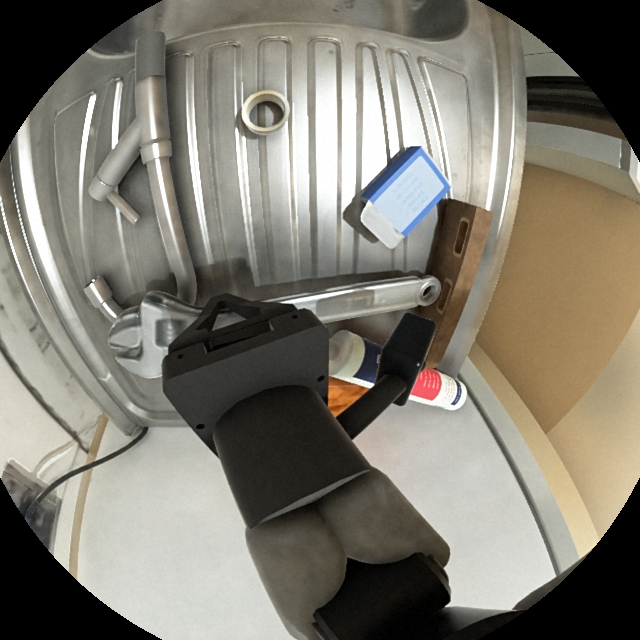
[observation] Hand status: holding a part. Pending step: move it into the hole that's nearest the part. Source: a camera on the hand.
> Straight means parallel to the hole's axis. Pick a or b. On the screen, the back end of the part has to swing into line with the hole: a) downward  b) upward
b
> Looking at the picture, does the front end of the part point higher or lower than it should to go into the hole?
higher
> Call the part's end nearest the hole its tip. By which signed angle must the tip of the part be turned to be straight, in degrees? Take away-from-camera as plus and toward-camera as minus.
-2°
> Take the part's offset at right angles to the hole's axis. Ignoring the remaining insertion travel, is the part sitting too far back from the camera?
Yes.
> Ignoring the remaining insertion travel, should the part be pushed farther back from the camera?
No.
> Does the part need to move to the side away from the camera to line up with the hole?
No
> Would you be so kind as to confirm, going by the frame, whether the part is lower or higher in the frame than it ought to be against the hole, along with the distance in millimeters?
Higher, 6.8 mm
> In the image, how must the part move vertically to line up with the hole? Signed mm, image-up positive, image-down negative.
-6.8 mm
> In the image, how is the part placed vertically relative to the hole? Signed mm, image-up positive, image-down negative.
+6.8 mm
